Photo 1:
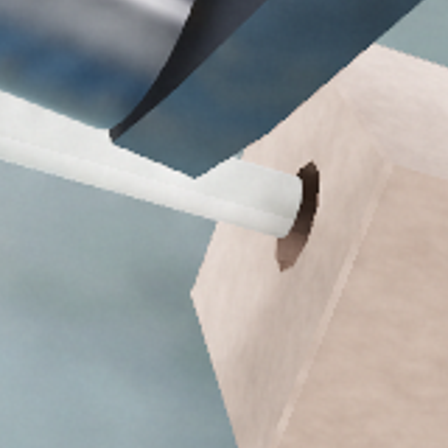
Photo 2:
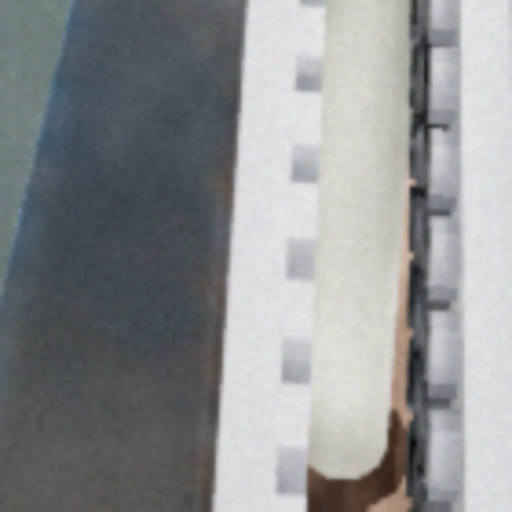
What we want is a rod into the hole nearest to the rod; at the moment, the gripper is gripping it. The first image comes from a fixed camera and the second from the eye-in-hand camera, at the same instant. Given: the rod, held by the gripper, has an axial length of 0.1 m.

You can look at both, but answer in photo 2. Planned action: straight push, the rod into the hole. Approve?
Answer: Yes. It's lined up and straight, so slide it straight in.

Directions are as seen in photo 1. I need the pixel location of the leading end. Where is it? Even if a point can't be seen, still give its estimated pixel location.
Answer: (289,207)

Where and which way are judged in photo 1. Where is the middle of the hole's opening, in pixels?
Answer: (296,216)

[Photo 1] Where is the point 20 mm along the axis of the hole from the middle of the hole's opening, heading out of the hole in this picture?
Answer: (63,151)

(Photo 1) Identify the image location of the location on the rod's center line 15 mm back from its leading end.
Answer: (116,157)

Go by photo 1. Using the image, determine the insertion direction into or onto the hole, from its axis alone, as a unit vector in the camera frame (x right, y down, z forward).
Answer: [0.89, 0.22, 0.40]

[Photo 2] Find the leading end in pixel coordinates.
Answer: (342,443)

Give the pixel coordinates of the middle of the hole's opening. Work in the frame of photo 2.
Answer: (334,447)

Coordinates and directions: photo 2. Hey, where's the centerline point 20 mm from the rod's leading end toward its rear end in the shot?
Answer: (354,220)

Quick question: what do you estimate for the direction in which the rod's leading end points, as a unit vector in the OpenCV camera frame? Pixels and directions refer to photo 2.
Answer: [-0.01, 0.78, 0.63]

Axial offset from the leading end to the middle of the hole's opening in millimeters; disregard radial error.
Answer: 0.8 mm

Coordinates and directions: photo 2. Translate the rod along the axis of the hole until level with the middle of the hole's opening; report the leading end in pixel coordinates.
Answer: (342,451)

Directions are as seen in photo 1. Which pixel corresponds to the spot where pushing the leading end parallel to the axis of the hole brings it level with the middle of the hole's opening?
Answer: (298,210)
